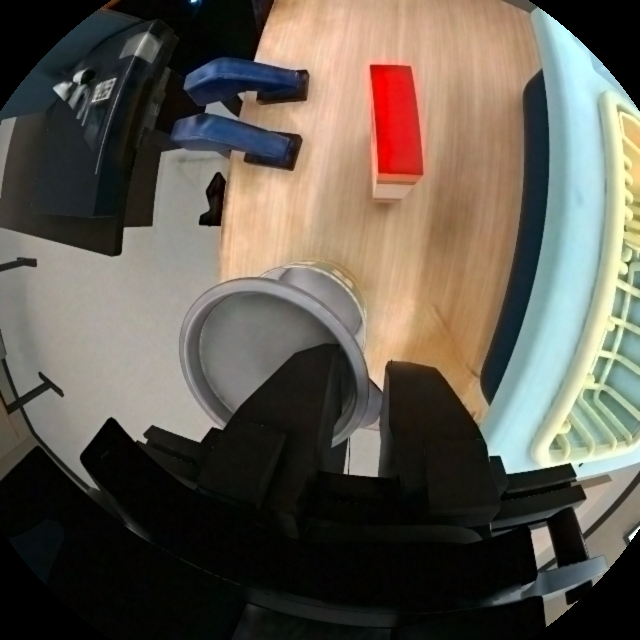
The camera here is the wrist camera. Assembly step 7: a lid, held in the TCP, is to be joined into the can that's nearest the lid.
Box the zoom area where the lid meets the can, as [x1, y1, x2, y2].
[130, 180, 420, 470]
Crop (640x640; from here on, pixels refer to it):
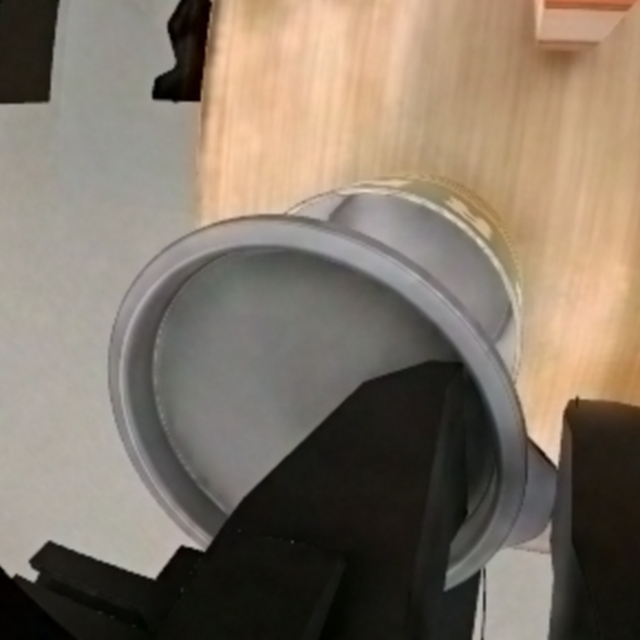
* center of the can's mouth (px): (369, 339)
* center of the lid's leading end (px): (311, 420)
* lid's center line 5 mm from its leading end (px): (299, 437)
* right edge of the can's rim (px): (517, 348)
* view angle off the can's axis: 25°
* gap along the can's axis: 36.8 mm
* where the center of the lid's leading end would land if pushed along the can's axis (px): (370, 339)

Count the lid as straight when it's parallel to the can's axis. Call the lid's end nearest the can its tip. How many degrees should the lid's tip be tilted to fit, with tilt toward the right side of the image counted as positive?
-2°

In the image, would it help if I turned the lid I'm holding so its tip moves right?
No

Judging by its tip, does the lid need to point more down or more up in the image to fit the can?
down

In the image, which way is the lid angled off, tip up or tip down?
Tip up
